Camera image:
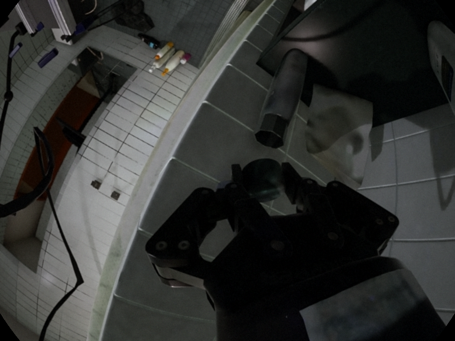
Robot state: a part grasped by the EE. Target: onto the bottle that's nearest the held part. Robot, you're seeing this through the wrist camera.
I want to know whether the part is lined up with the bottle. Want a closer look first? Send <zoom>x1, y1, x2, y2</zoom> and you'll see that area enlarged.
<zoom>220, 110, 320, 210</zoom>
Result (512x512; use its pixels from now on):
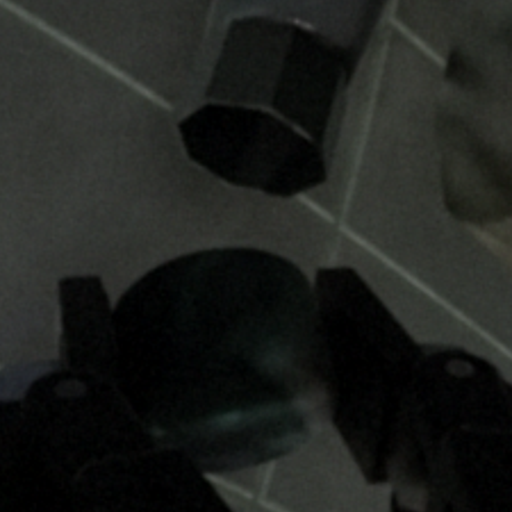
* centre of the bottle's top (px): (249, 151)
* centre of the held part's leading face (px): (211, 308)
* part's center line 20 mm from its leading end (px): (229, 409)
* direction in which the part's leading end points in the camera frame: [-0.05, -0.81, 0.58]
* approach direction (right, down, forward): [0.36, -0.88, 0.32]
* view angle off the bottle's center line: 58°
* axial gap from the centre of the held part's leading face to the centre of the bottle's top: 32.7 mm
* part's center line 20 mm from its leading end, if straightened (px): (174, 414)
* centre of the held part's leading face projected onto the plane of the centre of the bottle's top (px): (261, 154)

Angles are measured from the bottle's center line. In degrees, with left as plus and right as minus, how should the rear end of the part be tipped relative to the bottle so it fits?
+24°

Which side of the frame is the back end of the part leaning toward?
Right

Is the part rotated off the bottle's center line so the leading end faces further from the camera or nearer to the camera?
further
